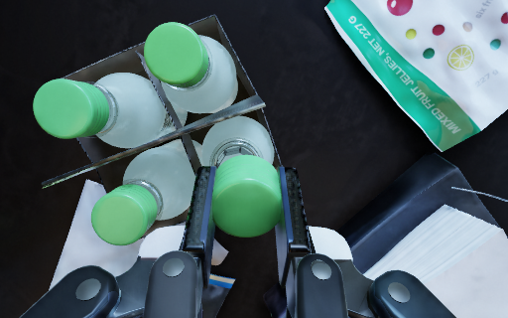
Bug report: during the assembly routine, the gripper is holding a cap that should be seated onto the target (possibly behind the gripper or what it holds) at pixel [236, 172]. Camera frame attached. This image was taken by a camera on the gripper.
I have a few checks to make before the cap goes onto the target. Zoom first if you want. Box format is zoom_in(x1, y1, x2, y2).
zoom_in(190, 150, 290, 250)
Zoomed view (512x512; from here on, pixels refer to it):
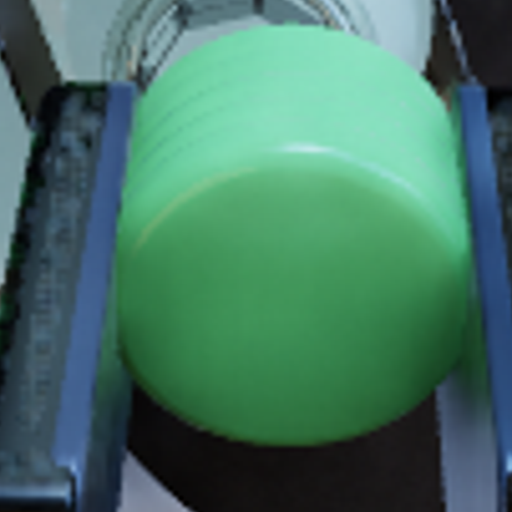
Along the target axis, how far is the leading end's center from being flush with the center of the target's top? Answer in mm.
Unclear from nearly end-on: about 9 to 23 mm. A look from the side would settle it.
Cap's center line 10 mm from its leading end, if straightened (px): x=292, y=197
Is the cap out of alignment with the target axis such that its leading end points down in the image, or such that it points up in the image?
Up
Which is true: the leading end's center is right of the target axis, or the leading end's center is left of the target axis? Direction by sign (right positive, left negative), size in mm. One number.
4.3
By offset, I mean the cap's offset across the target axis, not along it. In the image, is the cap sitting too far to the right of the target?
Yes
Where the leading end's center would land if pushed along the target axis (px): x=288, y=114
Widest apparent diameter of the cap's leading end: 338 px
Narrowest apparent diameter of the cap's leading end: 283 px
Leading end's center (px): x=290, y=166
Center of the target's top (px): x=239, y=112
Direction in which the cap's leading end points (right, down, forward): [-0.02, -0.48, 0.88]
